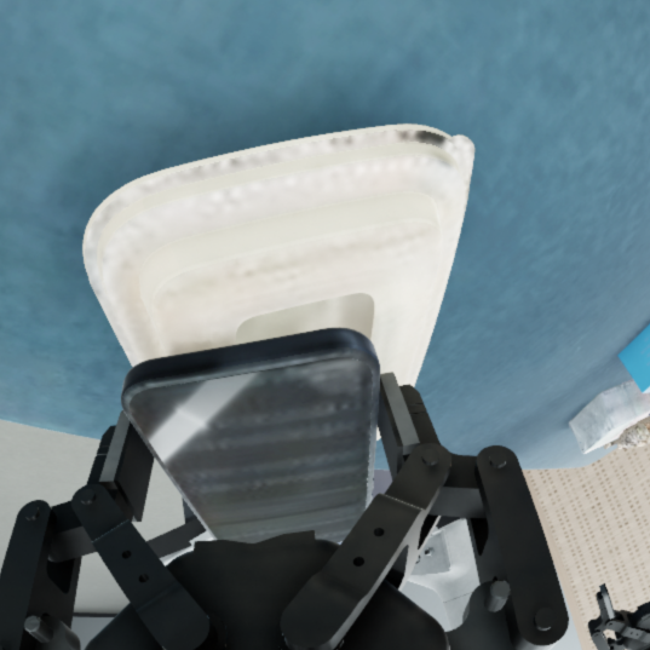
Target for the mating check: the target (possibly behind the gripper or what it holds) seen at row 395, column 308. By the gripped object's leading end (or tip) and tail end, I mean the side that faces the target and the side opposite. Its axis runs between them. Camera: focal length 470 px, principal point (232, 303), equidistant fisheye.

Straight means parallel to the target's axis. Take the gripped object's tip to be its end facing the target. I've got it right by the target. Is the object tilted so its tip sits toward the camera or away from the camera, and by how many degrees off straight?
Tip away from the camera, 8°

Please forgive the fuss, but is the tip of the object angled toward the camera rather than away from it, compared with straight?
No

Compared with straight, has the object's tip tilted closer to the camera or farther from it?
Farther from the camera.

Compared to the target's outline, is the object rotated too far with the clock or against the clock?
against

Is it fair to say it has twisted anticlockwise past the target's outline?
Yes

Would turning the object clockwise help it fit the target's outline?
Yes.

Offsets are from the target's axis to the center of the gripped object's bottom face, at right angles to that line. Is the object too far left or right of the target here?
left

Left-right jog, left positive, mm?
-21 mm

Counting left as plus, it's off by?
21 mm

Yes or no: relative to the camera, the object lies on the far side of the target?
Yes

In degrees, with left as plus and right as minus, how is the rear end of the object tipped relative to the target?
+7°

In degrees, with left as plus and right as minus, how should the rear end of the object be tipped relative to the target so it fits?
-7°
